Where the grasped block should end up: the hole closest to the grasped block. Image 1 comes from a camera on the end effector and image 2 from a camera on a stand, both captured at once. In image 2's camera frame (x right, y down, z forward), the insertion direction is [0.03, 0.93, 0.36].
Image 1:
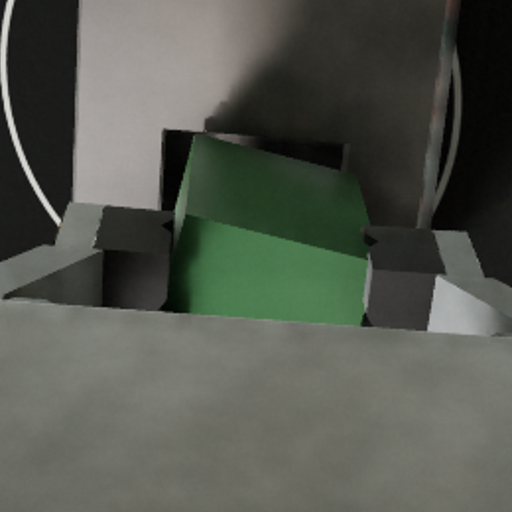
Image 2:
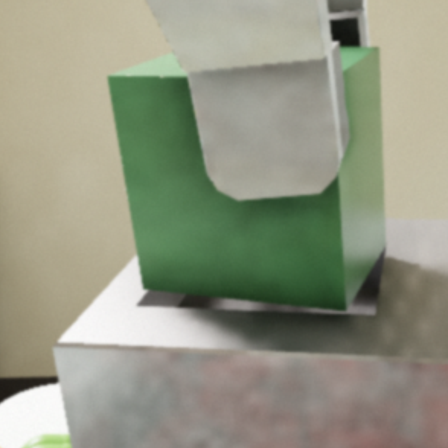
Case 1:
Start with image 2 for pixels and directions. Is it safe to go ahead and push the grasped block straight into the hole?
Not yet. Roll the grasped block 10° anticlockwise, as seen from its back end. Then guide it straight in.
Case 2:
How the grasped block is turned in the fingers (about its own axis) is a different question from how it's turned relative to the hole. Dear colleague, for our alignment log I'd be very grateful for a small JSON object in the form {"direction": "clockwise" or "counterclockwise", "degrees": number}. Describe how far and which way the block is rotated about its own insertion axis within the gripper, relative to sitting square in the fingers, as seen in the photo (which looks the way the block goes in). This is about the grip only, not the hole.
{"direction": "clockwise", "degrees": 10}
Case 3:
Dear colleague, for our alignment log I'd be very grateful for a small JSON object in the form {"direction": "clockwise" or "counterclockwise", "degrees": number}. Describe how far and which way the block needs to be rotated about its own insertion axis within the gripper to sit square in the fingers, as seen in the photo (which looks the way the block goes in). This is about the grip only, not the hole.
{"direction": "counterclockwise", "degrees": 10}
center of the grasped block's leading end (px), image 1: (245, 261)
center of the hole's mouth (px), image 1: (246, 257)
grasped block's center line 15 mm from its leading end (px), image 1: (245, 297)
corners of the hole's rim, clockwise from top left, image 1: (162, 128), (349, 144), (323, 376), (148, 363)
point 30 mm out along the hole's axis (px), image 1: (244, 330)
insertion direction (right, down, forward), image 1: [-0.01, -0.35, 0.94]
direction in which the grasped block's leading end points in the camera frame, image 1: [-0.03, -0.38, 0.93]
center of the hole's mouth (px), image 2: (271, 271)
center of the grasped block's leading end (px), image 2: (269, 266)
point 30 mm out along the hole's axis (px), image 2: (260, 111)
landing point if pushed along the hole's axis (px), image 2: (270, 271)
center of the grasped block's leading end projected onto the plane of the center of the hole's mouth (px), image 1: (245, 258)
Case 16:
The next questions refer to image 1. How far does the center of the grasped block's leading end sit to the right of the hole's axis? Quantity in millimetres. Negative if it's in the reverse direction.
-0.1
